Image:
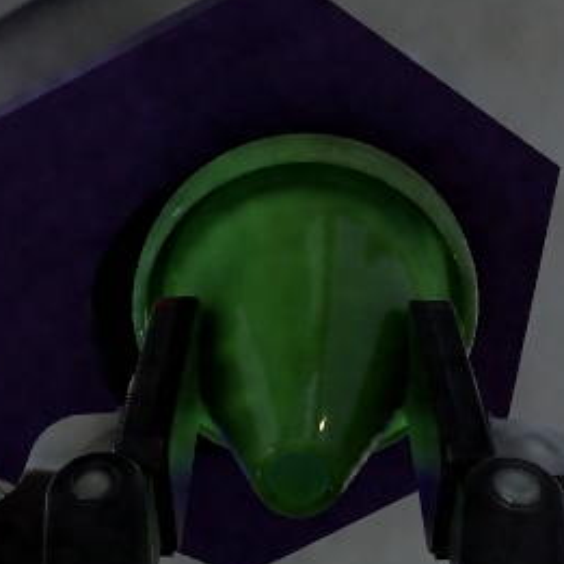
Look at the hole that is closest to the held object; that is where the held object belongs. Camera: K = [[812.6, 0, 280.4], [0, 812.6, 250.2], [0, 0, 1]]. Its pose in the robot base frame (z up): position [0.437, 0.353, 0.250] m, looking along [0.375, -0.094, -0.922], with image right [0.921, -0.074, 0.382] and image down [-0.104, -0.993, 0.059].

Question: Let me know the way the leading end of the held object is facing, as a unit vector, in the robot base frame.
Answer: [0.42, 0.21, -0.88]

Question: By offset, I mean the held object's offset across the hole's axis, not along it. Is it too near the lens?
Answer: Yes

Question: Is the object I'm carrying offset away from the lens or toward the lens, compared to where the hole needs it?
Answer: It's offset toward the lens.

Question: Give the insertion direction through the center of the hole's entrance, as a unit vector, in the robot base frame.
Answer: [0.24, 0.30, -0.92]

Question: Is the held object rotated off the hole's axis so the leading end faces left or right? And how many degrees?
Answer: right, 9°

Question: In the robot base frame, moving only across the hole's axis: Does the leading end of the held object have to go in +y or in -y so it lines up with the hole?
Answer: -y

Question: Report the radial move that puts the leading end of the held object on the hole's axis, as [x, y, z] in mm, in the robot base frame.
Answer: [-7.7, -8.8, -4.8]

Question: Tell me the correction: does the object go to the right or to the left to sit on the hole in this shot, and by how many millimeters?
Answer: To the left, 10.9 millimeters

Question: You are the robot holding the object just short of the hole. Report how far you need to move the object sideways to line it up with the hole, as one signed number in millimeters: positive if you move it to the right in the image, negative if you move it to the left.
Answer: -10.9 mm

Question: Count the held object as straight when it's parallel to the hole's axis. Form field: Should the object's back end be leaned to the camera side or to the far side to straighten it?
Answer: The back end should be leaned 8° to the far side.

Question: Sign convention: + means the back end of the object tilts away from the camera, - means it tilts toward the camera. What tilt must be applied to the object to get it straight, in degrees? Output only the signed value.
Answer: +8
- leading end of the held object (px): (305, 297)
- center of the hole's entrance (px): (260, 320)
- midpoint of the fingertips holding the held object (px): (303, 340)
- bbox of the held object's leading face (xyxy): [141, 133, 472, 441]
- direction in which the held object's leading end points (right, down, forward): [0.04, -0.30, 0.95]
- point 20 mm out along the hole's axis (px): (273, 364)
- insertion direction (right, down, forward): [-0.15, -0.37, 0.91]
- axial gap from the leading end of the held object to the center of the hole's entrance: 9.5 mm
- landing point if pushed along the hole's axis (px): (297, 279)
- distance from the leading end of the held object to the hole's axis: 12.7 mm
